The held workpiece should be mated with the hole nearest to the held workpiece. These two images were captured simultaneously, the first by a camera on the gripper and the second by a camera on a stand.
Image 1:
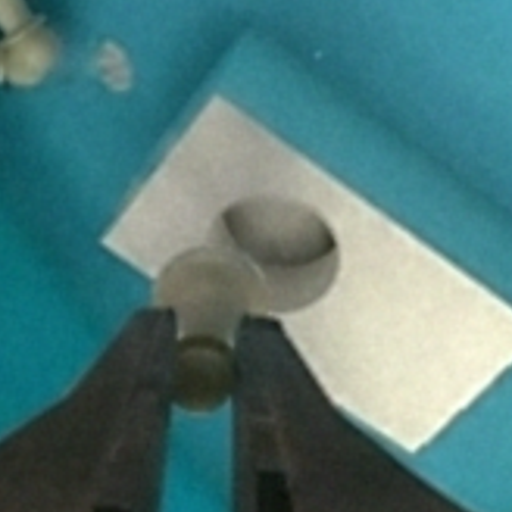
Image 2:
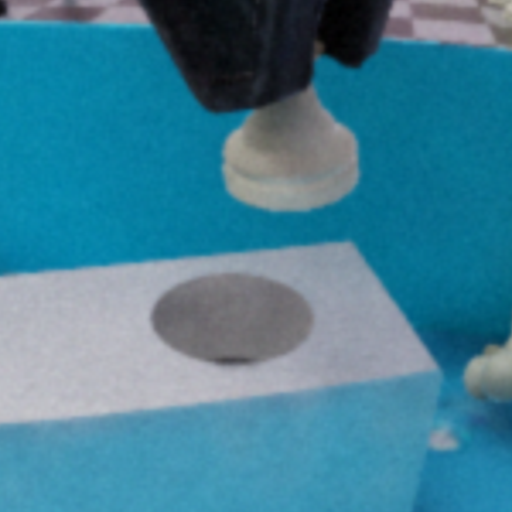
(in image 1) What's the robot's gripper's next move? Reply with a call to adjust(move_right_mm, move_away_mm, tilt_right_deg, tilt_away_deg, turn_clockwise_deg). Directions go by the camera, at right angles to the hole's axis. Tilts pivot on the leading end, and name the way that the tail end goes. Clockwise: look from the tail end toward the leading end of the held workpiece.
adjust(6.6, 2.5, -7, 1, 0)
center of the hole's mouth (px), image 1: (271, 255)
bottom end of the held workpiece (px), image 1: (212, 293)
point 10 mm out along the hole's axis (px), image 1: (261, 289)
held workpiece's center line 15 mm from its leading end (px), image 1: (203, 356)
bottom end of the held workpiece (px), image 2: (291, 177)
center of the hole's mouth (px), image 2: (232, 315)
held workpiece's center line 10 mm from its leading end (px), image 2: (287, 101)
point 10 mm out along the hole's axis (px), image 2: (234, 248)
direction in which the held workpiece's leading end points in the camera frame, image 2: [0.15, 0.85, 0.51]
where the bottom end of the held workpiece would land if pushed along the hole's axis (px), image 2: (284, 309)
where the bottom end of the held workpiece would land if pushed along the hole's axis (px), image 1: (235, 229)
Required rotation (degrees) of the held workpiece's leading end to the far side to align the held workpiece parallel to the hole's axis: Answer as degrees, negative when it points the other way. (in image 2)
-4
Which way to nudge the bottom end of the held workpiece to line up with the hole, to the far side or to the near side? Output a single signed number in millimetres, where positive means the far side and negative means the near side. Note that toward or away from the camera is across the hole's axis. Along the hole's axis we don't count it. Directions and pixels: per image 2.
-1.8
